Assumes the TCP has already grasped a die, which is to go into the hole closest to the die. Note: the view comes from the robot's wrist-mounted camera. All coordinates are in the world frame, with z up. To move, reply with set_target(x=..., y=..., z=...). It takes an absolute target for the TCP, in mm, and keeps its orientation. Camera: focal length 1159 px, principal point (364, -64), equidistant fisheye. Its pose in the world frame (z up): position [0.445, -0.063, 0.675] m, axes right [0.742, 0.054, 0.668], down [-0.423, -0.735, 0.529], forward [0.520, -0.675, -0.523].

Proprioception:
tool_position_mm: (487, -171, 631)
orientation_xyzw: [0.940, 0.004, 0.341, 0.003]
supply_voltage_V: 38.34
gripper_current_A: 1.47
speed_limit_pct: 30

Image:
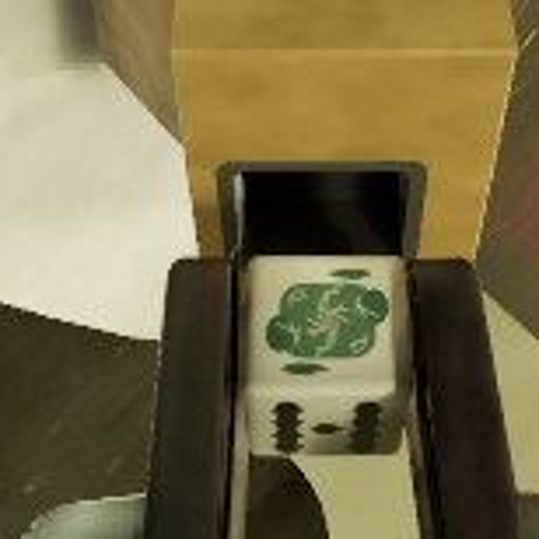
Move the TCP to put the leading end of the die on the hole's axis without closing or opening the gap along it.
set_target(x=487, y=-177, z=631)
